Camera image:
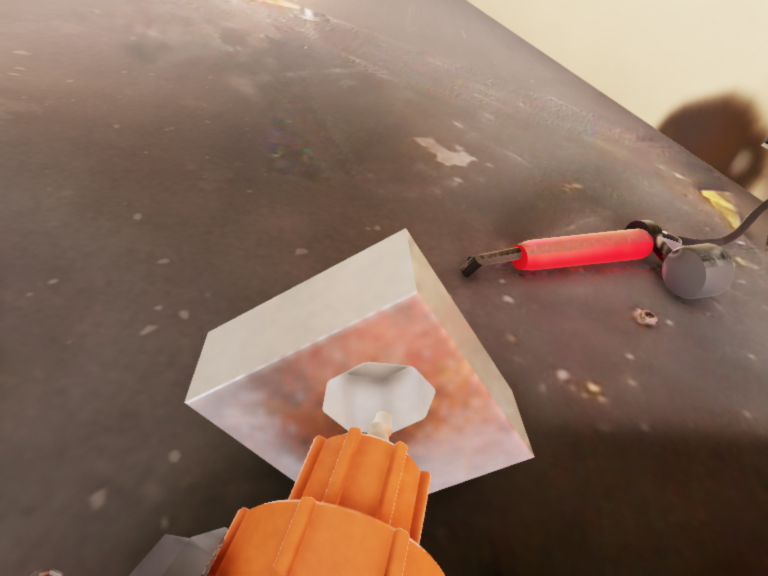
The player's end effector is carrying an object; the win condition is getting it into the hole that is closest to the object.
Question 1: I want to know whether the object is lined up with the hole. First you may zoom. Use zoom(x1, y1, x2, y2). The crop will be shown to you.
zoom(220, 266, 530, 576)
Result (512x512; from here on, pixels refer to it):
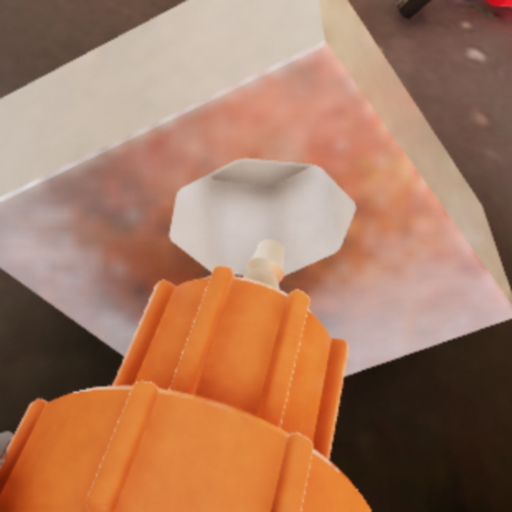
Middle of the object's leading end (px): [271, 248]
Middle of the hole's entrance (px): [262, 222]
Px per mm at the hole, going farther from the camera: 2.8
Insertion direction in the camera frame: [-0.06, -0.62, 0.78]
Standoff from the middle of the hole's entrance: 0.7 cm
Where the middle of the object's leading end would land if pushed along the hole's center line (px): [269, 221]

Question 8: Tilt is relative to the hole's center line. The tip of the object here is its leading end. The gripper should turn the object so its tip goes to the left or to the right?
So the tip goes to the left.

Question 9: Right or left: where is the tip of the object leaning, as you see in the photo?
right

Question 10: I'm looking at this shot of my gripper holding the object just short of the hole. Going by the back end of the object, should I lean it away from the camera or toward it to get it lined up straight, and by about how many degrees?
Away from the camera, 3.5°

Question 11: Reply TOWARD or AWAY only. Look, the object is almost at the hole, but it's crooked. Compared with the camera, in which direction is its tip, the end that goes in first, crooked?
AWAY
